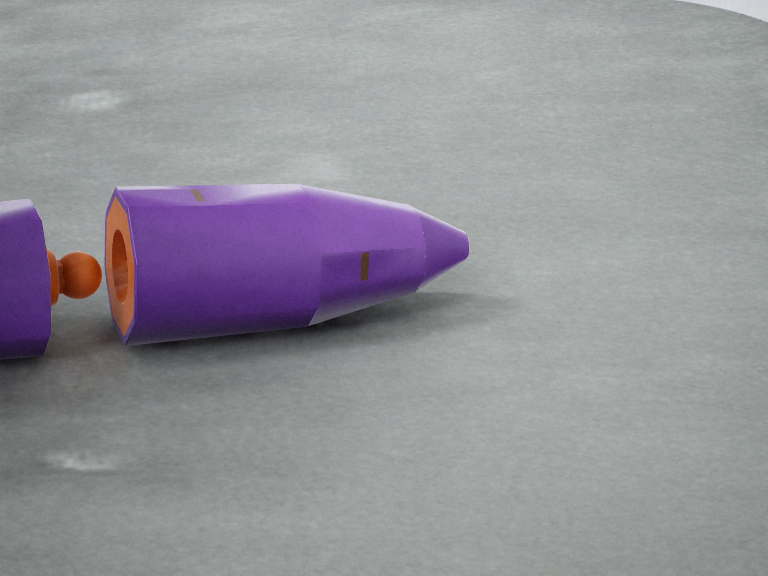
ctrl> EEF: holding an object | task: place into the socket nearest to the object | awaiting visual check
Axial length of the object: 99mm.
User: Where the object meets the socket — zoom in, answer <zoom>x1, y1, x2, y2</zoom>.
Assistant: <zoom>0, 160, 200, 360</zoom>
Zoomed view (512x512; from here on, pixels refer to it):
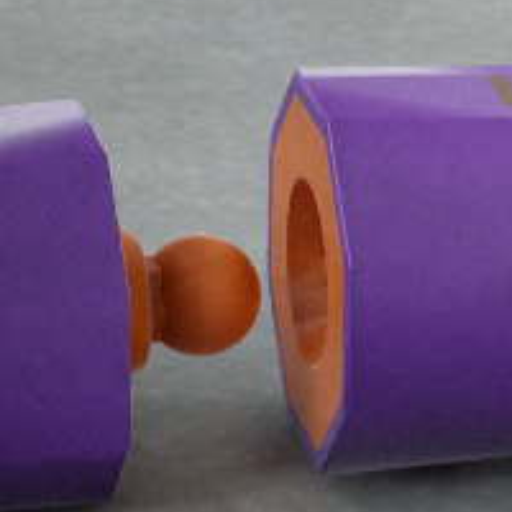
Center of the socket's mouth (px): (308, 271)
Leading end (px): (259, 290)
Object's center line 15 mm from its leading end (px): (94, 303)
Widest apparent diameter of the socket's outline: 183 px
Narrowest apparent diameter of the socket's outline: 37 px
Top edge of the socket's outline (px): (301, 178)
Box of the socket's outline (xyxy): [288, 180, 327, 363]
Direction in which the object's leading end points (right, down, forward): [0.96, -0.08, 0.28]
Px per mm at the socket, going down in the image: 11.1
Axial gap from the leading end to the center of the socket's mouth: 4.4 mm
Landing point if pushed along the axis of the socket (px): (307, 287)
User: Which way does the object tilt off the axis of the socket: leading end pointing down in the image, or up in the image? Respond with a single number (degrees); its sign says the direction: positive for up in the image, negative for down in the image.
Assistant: 0.2
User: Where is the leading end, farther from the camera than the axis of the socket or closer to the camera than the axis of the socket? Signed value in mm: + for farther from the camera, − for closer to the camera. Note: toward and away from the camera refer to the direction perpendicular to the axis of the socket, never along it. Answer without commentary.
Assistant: 0.9
